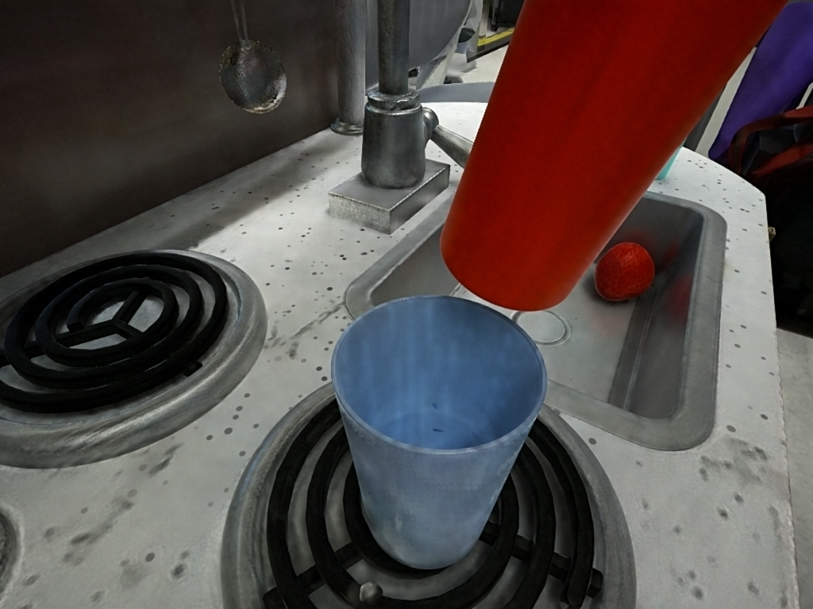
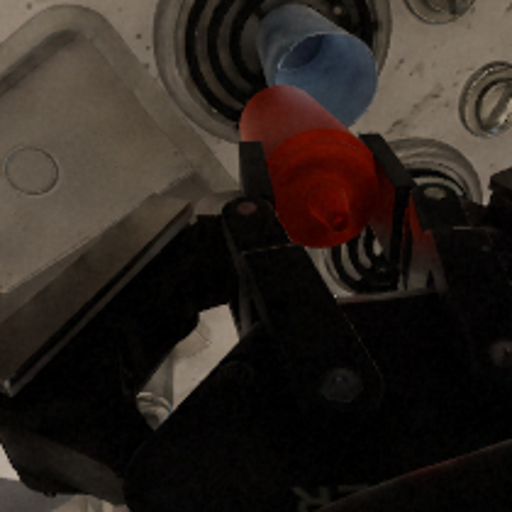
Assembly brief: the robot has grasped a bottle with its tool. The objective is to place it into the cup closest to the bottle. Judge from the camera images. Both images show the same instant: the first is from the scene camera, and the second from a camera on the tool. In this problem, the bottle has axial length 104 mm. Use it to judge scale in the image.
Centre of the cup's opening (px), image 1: (438,360)
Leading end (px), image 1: (504,261)
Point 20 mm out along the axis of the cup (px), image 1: (445,291)
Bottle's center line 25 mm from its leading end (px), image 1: (551,172)
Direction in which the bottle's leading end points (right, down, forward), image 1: [-0.22, 0.64, 0.74]
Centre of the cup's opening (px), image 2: (326,85)
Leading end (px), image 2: (280,124)
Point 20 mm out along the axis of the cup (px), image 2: (341,103)
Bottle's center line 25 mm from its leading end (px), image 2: (289,139)
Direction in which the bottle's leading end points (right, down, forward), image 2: [-0.03, -0.21, 0.98]
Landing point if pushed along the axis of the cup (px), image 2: (272,110)
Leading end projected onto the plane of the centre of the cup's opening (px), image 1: (495,306)
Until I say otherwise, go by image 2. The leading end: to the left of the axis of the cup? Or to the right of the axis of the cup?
Left
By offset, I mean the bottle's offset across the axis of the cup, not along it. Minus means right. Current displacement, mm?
23 mm
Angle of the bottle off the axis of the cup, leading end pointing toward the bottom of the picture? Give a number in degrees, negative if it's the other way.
+13
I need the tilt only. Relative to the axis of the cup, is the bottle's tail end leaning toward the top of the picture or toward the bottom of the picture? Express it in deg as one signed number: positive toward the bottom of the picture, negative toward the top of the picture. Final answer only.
-13
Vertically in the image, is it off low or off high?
Low
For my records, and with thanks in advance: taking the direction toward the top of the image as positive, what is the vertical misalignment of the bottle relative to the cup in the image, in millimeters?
-10 mm
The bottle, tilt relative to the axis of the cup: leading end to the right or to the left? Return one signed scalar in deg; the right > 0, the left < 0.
+6
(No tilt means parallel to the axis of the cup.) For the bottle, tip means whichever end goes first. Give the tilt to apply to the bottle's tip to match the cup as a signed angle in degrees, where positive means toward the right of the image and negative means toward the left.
-6°
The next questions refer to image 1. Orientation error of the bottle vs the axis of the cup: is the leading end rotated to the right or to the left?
Left
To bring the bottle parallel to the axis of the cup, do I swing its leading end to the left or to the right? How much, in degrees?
13° right
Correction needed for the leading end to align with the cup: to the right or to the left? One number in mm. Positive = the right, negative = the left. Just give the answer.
-12
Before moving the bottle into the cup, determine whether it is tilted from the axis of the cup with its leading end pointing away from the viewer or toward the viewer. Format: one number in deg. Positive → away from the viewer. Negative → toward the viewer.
+7
